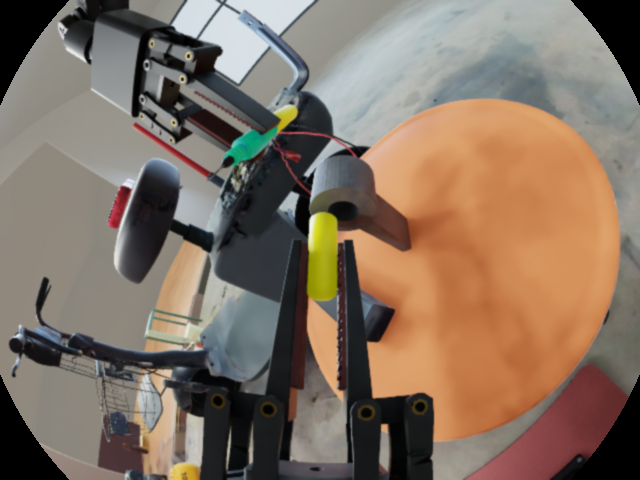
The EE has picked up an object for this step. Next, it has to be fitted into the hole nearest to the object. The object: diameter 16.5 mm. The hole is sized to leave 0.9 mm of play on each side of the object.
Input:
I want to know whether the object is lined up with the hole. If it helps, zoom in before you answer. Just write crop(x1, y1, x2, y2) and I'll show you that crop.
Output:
crop(230, 190, 370, 330)
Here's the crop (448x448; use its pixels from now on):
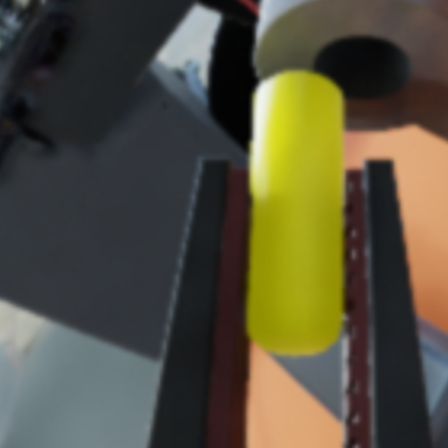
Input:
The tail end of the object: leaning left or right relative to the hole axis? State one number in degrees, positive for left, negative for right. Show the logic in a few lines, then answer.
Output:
Leading end at [298, 97]
30 mm back along its center line: [295, 239]
If it were straight, that would be at [284, 238]
The difference has a component of 10.8 px right
At about 5.98 px/mm, that's 10.8 / 5.98 = 1.8 mm
Its tail end leans asin(1.8 / 30) = 3° that way, so its leading end points left
Final answer: -3
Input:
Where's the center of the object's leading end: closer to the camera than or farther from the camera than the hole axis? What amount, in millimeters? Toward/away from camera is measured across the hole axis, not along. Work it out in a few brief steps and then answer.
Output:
Leading end at [298, 97], hole at [362, 69]
Gap along the axis ≈ 3.2 mm
Pushed straight in, it lands at [300, 84]
Its miss has a component of 19.2 px farther from the camera
Scale that way ≈ 3.4 px/mm
Offset = 19.2 / 3.4 = 5.6 mm
Final answer: farther, 5.6 mm
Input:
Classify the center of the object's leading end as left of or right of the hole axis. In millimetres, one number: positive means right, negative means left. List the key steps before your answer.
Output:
Leading end at [298, 97], hole at [362, 69]
Gap along the axis ≈ 3.2 mm
Pushed straight in, it lands at [300, 84]
Its miss has a component of 61.2 px left
Scale that way ≈ 5.32 px/mm
Offset = 61.2 / 5.32 = 11.5 mm
Final answer: -11.5
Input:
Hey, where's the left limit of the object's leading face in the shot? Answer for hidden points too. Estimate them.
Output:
[254, 96]
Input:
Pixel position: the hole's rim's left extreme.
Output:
[312, 66]
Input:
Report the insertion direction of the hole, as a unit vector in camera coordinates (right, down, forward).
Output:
[0.09, -0.83, 0.55]
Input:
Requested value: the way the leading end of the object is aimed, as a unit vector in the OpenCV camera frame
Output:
[0.03, -0.84, 0.55]
